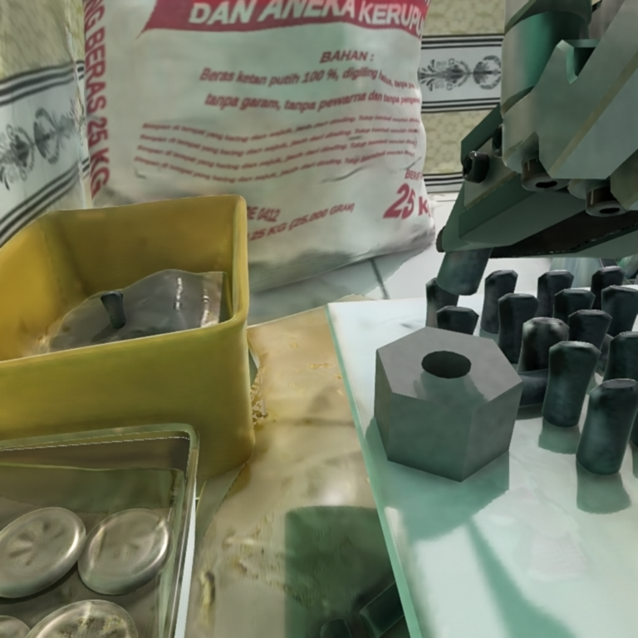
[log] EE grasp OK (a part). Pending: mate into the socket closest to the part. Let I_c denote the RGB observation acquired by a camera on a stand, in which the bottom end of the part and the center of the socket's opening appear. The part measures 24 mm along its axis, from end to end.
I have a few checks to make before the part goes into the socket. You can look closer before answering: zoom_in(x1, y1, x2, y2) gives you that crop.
zoom_in(310, 240, 530, 460)
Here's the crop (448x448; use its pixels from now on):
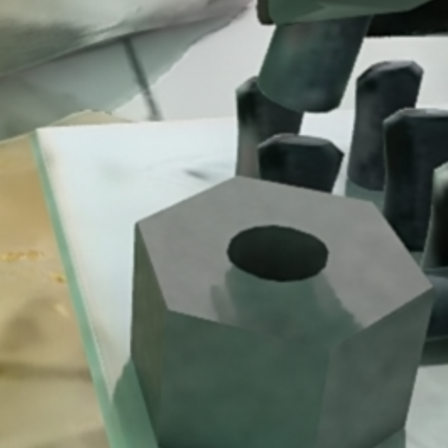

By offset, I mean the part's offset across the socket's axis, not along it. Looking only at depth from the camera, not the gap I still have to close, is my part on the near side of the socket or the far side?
It's on the far side.

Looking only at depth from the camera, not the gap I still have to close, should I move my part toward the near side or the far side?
Toward the near side.

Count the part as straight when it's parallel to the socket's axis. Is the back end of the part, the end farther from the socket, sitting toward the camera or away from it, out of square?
Away from it

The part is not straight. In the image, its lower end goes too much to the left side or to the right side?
left

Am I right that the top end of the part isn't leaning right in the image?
No
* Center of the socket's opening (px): (277, 252)
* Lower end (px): (296, 95)
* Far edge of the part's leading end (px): (298, 79)
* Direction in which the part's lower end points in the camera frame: [-0.19, 0.85, 0.49]
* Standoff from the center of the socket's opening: 0.0206 m
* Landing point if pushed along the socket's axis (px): (280, 224)
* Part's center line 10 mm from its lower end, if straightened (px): (305, 25)
